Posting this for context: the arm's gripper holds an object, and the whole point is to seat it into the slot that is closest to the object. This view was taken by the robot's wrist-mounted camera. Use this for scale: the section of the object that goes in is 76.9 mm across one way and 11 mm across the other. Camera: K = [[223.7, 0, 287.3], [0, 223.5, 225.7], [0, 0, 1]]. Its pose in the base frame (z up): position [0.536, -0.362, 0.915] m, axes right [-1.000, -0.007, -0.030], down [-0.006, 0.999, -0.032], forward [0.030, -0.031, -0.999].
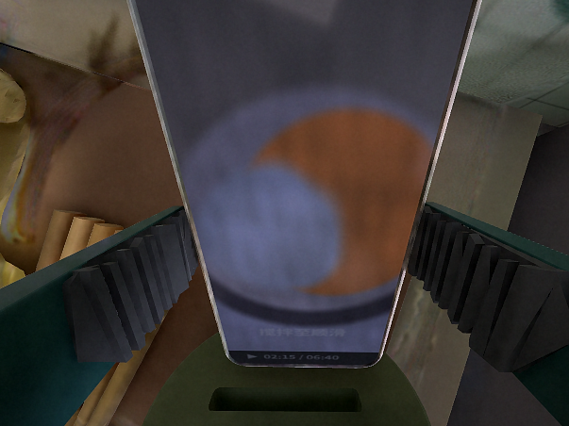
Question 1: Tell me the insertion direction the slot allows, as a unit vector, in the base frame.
[-0.03, 0.94, -0.33]
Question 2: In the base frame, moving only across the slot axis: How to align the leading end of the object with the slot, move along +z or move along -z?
+z
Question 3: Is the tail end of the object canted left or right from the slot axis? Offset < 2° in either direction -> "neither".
neither
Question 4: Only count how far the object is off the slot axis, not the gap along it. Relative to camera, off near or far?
Far
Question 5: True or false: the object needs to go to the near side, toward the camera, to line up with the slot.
True
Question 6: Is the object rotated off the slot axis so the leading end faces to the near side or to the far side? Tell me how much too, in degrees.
11.2° to the far side
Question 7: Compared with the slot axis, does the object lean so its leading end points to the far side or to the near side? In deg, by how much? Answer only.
11.2° to the far side
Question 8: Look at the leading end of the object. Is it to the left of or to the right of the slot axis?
right
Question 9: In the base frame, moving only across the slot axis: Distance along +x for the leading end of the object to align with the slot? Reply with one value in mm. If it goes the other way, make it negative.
9.6
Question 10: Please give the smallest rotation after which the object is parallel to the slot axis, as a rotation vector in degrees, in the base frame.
[11, 0, 0]
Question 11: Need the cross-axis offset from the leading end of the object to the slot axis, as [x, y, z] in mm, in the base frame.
[9.6, 2.7, 6.8]
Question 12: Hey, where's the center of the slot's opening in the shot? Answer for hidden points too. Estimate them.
(284, 398)
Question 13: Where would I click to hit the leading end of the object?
(302, 358)
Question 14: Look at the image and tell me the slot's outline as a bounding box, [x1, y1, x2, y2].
[206, 387, 363, 412]
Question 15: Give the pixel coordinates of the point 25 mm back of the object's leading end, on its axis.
(302, 327)
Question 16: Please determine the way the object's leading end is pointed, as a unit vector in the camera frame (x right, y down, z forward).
[0.03, 0.88, 0.48]
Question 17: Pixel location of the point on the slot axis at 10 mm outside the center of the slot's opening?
(283, 384)
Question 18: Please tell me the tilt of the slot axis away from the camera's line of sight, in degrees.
34.9
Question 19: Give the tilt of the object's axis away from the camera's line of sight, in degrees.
30.7
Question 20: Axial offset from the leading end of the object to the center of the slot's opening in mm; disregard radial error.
19.0 mm
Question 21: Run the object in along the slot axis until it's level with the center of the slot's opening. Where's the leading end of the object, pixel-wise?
(302, 385)
